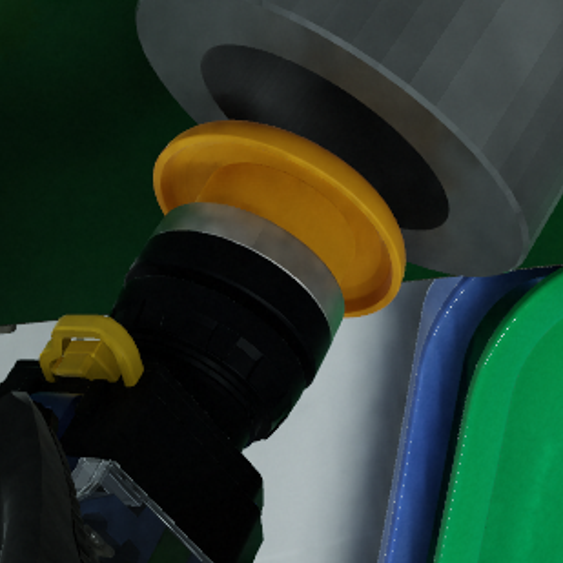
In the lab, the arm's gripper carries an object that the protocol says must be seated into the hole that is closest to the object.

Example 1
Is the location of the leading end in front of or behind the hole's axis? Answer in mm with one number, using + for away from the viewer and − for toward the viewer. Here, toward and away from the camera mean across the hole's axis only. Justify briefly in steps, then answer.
Leading end at [289, 200], hole at [321, 140]
Gap along the axis ≈ 4.6 mm
Pushed straight in, it lands at [306, 174]
Its miss has a component of 36.2 px away from the viewer
Scale that way ≈ 2.37 px/mm
Offset = 36.2 / 2.37 = 15.3 mm
Final answer: +15.3
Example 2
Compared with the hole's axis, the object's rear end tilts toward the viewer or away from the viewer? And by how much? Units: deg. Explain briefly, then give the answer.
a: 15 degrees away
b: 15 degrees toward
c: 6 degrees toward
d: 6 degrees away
If it were straight, the object would be seen about 73° from end-on
It's seen about 58° from end-on
Its rear end leans 73 - 58 = 15° toward the viewer, so its leading end points away from the viewer
Final answer: b
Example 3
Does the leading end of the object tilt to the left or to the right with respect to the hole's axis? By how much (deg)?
Left, 5 degrees
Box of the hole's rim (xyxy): [201, 44, 449, 229]
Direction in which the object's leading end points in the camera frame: [0.39, -0.67, 0.63]
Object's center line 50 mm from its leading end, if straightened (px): [75, 515]
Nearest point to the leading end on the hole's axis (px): [303, 168]
